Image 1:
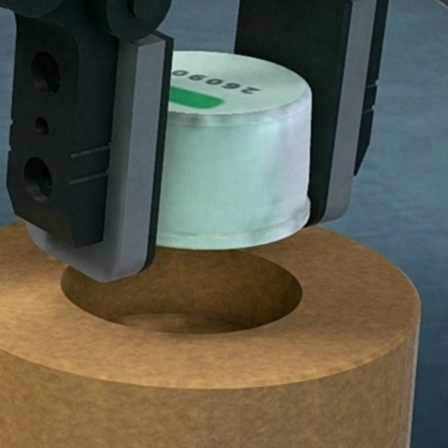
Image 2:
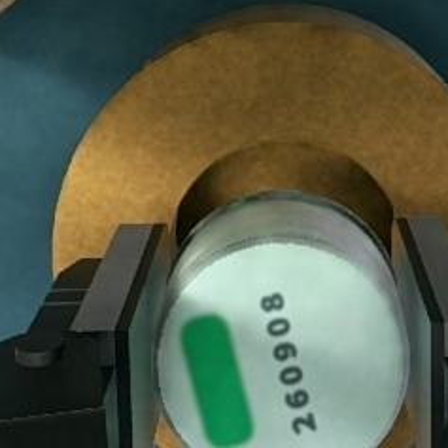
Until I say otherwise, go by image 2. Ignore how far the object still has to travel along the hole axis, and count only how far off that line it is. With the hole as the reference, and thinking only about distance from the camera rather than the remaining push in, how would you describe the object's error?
Further from the camera than the target

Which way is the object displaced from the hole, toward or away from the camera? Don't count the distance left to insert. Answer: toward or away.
away

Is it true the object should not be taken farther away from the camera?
Yes
